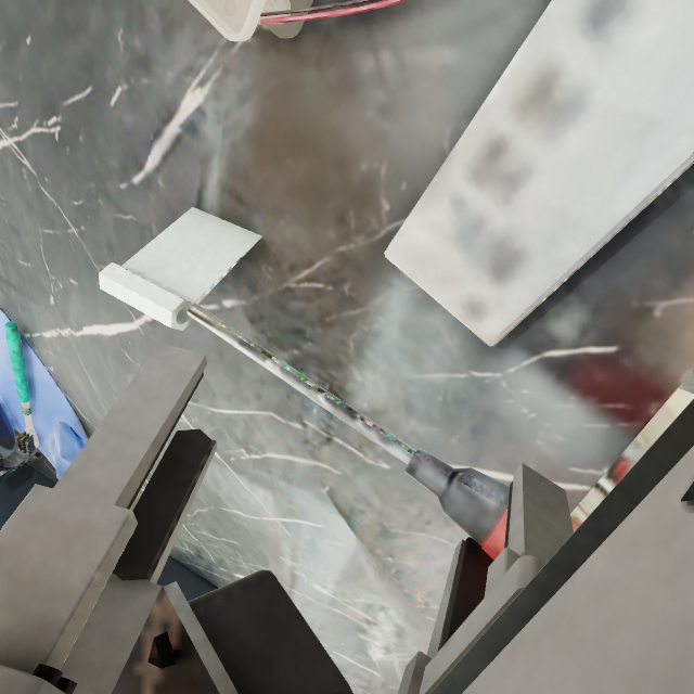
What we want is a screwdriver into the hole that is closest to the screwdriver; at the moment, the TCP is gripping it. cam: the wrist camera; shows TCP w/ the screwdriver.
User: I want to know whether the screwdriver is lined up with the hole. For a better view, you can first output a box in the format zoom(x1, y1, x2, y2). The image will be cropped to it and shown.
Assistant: zoom(150, 260, 260, 370)
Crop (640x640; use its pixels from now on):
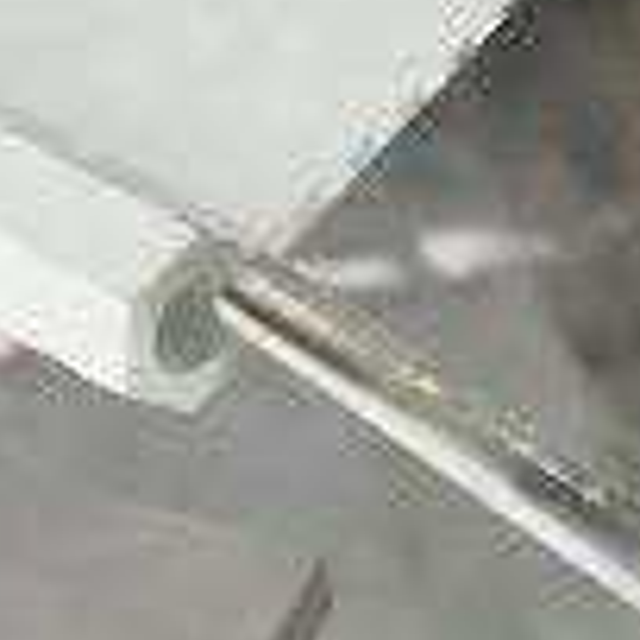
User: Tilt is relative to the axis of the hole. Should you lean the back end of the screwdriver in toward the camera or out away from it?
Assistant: toward
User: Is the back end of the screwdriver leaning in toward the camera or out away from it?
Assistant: away
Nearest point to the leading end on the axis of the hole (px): (217, 336)
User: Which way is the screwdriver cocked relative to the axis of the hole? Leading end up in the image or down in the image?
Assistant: Up
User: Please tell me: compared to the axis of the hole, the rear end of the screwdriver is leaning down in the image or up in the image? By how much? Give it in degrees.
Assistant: Down, 6°
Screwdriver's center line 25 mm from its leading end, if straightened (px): (536, 438)
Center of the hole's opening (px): (195, 324)
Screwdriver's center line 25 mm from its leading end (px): (525, 482)
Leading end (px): (242, 282)
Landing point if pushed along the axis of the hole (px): (220, 271)
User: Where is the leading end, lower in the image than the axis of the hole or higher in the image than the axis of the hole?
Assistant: Higher
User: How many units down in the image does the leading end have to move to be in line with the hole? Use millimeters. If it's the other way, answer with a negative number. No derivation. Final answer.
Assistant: 4
